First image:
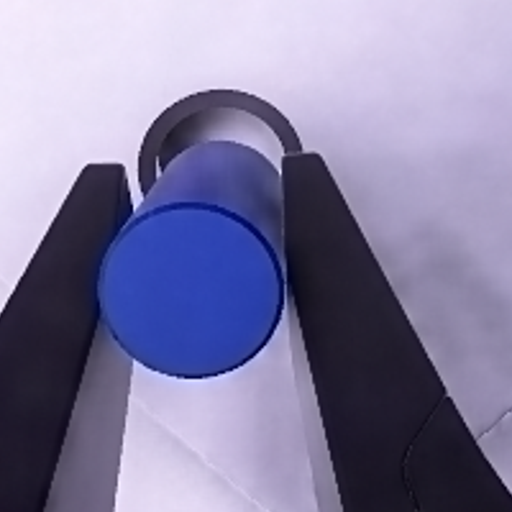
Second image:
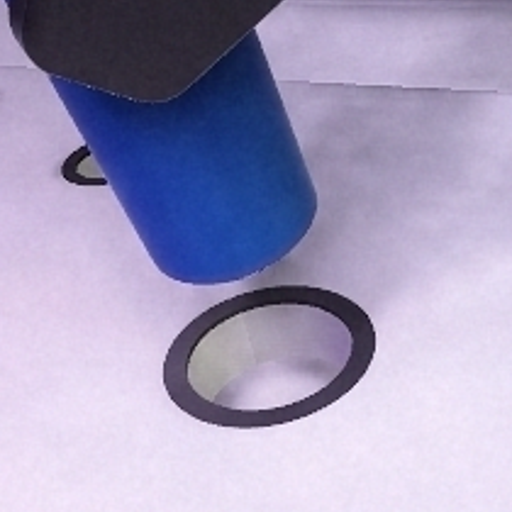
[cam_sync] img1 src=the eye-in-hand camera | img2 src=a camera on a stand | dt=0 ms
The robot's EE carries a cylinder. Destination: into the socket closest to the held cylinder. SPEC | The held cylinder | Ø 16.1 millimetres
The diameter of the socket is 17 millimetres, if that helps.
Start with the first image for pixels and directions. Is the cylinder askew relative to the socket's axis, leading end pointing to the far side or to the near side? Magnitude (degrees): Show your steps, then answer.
Leading end at [221, 205]
30 mm back along its center line: [205, 251]
If it were straight, that would be at [225, 295]
The difference has a component of 43.7 px to the near side
At about 9.14 px/mm, that's 43.7 / 9.14 = 4.8 mm
Its rear end leans asin(4.8 / 30) = 9° that way, so its leading end points to the far side
Answer: 9° to the far side
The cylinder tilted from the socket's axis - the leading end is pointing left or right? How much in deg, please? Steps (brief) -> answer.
Leading end at [221, 205]
30 mm back along its center line: [205, 251]
If it were straight, that would be at [225, 295]
The difference has a component of 18.4 px left
At about 10.07 px/mm, that's 18.4 / 10.07 = 1.8 mm
Its rear end leans asin(1.8 / 30) = 3° that way, so its leading end points right
Answer: 3° right
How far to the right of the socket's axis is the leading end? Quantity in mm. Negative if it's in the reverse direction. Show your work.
Leading end at [221, 205], socket at [221, 169]
Gap along the axis ≈ 15.5 mm
Pushed straight in, it lands at [219, 169]
Its miss has a component of 2.0 px left
Scale that way ≈ 7.64 px/mm
Offset = 2.0 / 7.64 = 0.3 mm
Answer: -0.3
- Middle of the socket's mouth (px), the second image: [268, 351]
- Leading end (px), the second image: [234, 224]
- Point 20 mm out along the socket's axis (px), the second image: [221, 179]
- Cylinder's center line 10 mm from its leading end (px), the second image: [192, 134]
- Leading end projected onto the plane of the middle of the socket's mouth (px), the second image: [269, 353]
